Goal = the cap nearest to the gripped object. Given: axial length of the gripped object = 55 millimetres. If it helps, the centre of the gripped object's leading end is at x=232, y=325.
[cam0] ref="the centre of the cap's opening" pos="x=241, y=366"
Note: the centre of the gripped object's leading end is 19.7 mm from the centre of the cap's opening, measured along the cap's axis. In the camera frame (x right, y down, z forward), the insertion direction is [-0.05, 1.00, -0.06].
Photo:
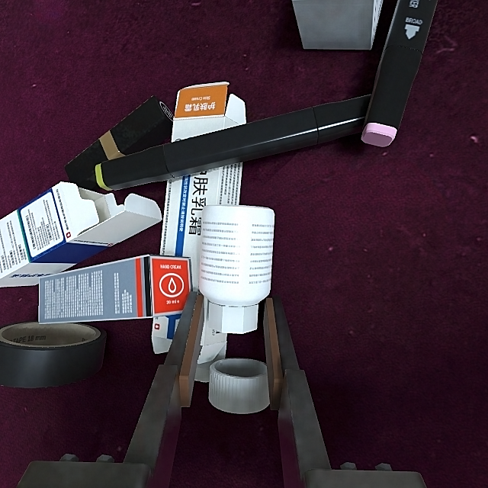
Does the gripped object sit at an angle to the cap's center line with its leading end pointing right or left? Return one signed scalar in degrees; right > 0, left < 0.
-0.1
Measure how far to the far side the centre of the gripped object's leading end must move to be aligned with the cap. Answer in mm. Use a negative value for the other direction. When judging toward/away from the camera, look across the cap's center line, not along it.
2.1
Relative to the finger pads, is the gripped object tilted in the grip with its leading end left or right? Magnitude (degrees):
Left, 0.5°
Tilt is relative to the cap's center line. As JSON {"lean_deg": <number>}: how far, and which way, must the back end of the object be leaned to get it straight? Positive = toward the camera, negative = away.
{"lean_deg": -7.2}
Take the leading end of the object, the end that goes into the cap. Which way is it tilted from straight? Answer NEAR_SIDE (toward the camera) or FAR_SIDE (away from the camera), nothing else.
FAR_SIDE
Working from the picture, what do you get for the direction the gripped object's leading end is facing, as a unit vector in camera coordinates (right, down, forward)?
[-0.05, 1.00, 0.07]
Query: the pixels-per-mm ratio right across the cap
2.1
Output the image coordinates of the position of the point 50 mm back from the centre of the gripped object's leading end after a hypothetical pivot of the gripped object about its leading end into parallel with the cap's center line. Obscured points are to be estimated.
x=238, y=219
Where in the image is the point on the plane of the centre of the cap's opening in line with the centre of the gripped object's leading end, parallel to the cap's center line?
x=230, y=367
